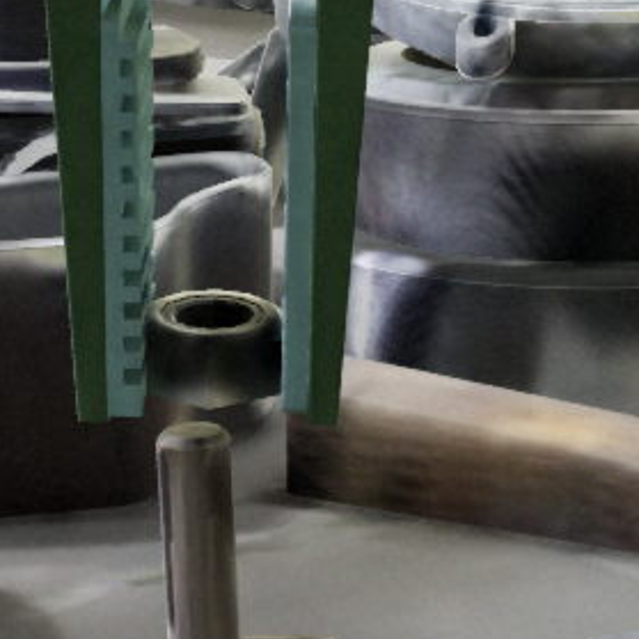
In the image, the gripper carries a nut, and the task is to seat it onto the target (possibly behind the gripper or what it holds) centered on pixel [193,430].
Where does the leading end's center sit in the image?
(212, 377)
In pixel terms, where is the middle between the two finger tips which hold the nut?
(212, 378)
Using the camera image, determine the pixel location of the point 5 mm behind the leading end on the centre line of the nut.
(212, 339)
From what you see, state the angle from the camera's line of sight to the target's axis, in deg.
73 degrees
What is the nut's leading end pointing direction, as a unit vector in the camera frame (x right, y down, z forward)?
[-0.04, 0.91, 0.41]
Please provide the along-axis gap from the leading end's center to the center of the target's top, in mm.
7 mm
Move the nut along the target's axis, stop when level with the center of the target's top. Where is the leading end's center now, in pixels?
(215, 432)
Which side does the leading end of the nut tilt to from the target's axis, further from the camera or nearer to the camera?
further
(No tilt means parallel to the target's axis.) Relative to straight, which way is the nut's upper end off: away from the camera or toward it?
Its upper end is off toward the camera.
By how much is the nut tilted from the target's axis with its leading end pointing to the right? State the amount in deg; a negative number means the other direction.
-3
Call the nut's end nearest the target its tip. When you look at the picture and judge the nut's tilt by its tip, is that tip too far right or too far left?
The tip is too far left.
